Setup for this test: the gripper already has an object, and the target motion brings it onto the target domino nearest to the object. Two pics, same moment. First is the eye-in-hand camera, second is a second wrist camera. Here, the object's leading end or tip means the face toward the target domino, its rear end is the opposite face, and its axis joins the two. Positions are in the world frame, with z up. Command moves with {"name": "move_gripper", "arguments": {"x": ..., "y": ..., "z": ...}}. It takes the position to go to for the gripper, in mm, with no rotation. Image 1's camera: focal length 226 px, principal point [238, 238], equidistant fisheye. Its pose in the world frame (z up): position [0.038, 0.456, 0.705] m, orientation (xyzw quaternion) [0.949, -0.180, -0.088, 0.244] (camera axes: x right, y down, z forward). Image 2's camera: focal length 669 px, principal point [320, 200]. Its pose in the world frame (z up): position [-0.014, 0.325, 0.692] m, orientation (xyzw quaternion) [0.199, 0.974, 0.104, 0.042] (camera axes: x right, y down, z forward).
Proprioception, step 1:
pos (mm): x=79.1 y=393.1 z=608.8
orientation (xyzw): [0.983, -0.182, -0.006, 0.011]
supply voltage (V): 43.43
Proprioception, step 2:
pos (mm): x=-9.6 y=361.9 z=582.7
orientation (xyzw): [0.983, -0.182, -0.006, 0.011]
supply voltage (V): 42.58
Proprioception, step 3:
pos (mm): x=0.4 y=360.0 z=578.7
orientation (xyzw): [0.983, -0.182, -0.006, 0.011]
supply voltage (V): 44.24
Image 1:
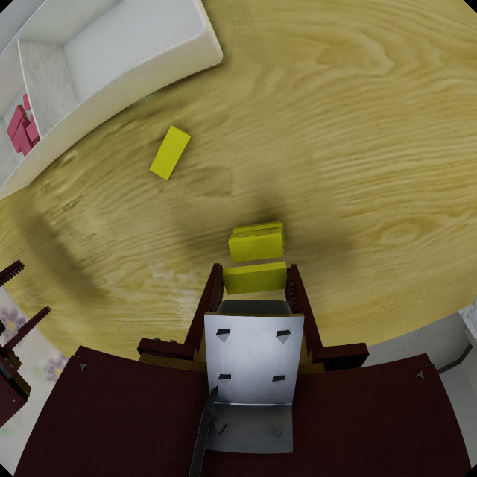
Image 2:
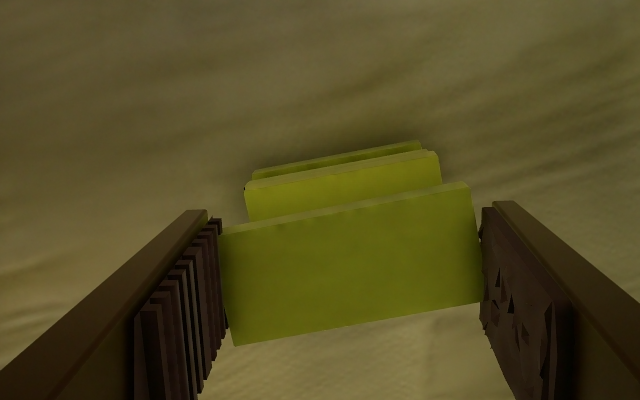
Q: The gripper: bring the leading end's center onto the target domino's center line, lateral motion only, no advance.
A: {"name": "move_gripper", "arguments": {"x": 0.7, "y": 360.3, "z": 578.7}}
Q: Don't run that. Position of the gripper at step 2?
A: x=-9.6 y=361.9 z=582.7
